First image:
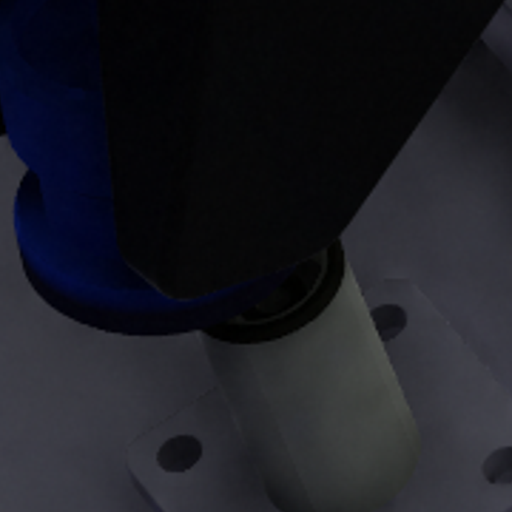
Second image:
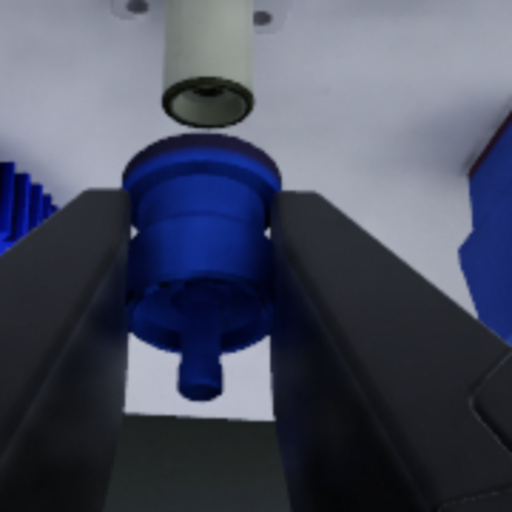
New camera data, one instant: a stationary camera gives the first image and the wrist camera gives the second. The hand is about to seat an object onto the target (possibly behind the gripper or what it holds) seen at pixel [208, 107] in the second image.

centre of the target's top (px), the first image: (260, 269)
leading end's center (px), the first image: (167, 242)
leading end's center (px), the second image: (201, 178)
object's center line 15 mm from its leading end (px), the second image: (200, 317)
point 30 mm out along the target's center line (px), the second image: (206, 426)
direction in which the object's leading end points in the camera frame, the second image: [0.02, -0.79, 0.61]
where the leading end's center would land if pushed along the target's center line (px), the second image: (201, 128)
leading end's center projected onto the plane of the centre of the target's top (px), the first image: (196, 310)
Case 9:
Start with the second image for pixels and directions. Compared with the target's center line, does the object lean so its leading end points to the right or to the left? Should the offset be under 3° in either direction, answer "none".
none
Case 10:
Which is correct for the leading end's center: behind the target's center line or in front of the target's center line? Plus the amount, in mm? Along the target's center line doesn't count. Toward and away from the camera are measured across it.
3.8 mm behind
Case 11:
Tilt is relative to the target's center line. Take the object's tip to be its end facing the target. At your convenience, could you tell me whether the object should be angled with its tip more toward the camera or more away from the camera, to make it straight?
Toward
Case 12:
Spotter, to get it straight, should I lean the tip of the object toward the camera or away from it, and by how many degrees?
Toward the camera, 10.1°
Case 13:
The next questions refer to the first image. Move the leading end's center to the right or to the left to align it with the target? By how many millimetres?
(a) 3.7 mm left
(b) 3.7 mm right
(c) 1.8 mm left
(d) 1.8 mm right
b
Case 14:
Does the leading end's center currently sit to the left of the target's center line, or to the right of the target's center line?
left
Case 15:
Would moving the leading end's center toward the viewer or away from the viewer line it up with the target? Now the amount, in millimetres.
0.8 mm away
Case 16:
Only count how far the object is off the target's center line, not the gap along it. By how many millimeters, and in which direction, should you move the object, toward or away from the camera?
0.8 mm away from the camera
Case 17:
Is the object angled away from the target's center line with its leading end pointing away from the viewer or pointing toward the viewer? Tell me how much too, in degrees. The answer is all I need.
3.8° toward
